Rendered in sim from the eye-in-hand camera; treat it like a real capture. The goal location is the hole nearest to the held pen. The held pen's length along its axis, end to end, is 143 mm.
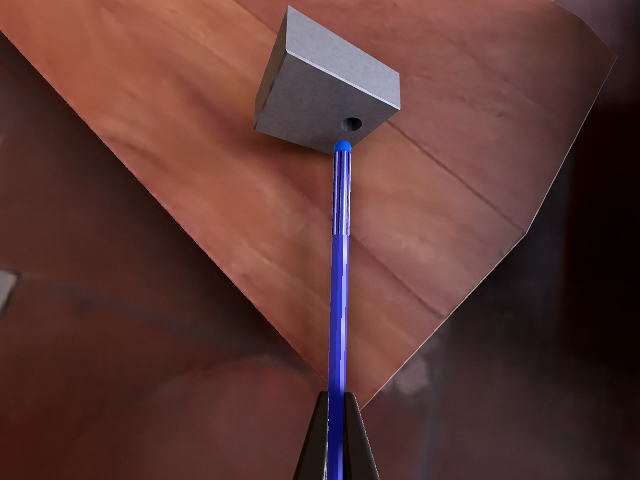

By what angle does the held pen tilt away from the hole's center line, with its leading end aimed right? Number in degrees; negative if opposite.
1
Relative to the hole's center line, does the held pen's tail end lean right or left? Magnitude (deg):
1° left
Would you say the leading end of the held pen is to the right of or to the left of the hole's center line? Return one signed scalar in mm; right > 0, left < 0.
-3.3
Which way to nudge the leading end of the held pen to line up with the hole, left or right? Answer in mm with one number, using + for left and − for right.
-3.3
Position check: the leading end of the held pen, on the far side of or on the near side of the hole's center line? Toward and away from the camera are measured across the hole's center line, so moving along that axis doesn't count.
Far side
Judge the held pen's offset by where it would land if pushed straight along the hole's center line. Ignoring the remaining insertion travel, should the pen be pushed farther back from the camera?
No.
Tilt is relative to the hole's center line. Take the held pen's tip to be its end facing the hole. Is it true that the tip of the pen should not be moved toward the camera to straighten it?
Yes
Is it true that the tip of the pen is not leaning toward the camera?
No
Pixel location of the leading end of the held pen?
(342, 143)
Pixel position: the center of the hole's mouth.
(351, 124)
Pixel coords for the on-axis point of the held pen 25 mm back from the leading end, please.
(341, 205)
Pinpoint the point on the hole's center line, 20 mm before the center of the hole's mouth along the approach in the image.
(351, 174)
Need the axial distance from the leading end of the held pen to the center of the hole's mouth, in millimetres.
4.6
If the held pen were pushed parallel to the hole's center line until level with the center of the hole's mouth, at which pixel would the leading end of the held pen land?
(342, 132)
